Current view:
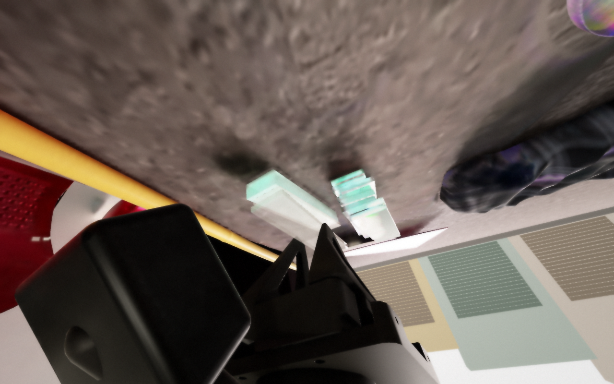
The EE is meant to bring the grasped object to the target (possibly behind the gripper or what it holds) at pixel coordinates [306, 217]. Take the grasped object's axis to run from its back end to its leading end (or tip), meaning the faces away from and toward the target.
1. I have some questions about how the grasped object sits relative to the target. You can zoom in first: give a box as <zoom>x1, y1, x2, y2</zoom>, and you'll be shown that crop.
<zoom>220, 130, 380, 290</zoom>
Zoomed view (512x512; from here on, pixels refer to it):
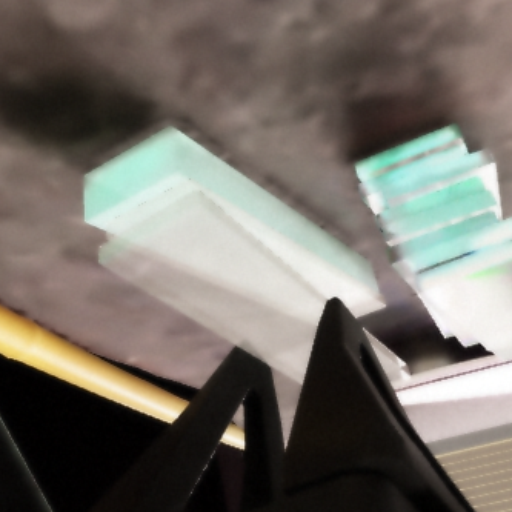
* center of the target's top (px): (276, 280)
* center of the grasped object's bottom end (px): (284, 317)
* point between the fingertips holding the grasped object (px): (297, 332)
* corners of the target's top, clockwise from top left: (102, 240), (193, 193), (388, 306), (324, 330)
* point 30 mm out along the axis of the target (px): (294, 374)
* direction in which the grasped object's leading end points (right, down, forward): [-0.15, -0.72, 0.68]
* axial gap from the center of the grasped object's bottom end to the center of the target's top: 16 mm
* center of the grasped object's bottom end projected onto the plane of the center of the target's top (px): (275, 269)
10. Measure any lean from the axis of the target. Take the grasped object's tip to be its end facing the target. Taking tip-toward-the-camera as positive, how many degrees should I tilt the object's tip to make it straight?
11.8 degrees
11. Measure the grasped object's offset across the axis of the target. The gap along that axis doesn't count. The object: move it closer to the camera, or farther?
Farther
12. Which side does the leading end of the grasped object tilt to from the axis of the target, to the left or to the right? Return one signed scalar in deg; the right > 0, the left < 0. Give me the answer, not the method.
+0.3
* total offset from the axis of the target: 9 mm
